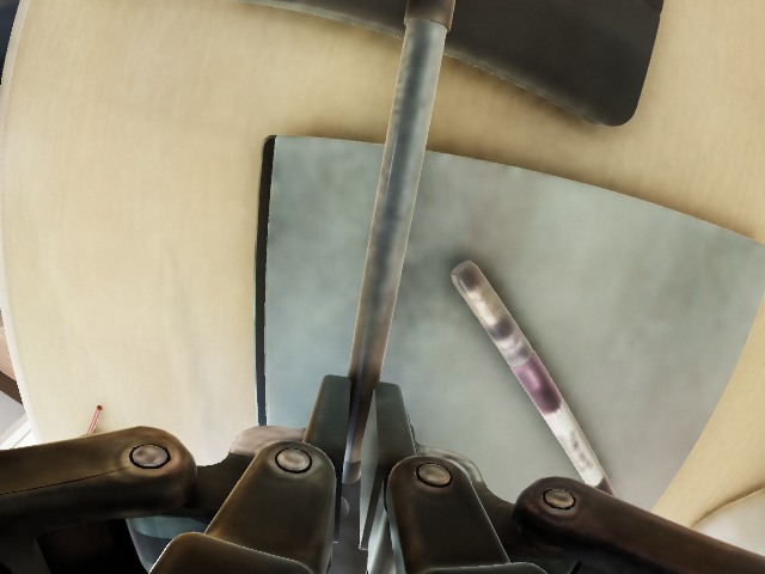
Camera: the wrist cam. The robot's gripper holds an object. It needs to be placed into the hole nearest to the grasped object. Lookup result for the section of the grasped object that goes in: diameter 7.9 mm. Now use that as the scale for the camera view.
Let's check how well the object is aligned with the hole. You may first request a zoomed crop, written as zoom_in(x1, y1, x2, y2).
zoom_in(250, 360, 430, 540)
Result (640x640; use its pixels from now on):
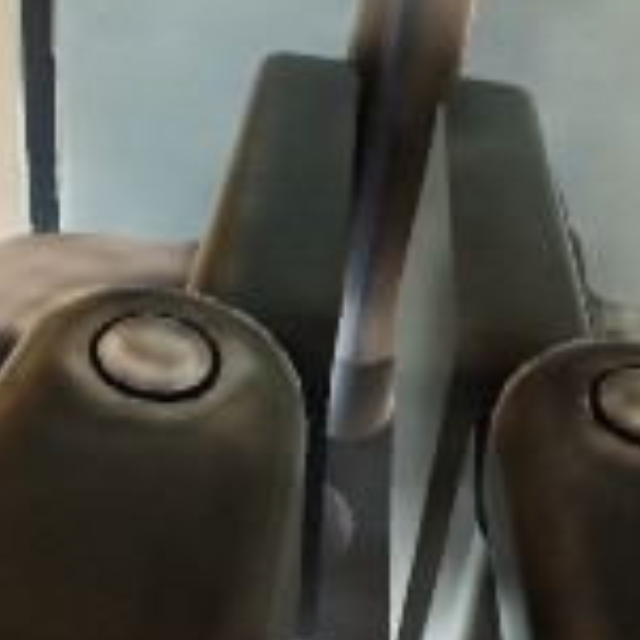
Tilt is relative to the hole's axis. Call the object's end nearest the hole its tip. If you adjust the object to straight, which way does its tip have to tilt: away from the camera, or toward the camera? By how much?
Away from the camera, 12.8 degrees
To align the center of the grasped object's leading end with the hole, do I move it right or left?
Left
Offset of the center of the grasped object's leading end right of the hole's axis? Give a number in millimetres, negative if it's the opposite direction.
5.6
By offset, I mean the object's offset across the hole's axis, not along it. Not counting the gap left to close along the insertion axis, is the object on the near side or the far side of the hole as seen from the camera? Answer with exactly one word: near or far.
far
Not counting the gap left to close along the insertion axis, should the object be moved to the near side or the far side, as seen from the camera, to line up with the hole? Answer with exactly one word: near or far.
near
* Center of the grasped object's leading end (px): x=341, y=410
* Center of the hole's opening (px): x=294, y=524
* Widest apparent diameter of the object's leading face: 97 px
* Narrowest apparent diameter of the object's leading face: 70 px
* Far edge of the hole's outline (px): x=286, y=474
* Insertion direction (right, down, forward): [-0.03, 0.81, 0.58]
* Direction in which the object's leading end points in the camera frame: [-0.17, 0.92, 0.35]
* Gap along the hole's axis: 18.7 mm
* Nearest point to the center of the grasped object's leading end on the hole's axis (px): x=276, y=443
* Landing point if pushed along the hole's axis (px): x=351, y=495
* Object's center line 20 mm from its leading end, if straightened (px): x=328, y=288
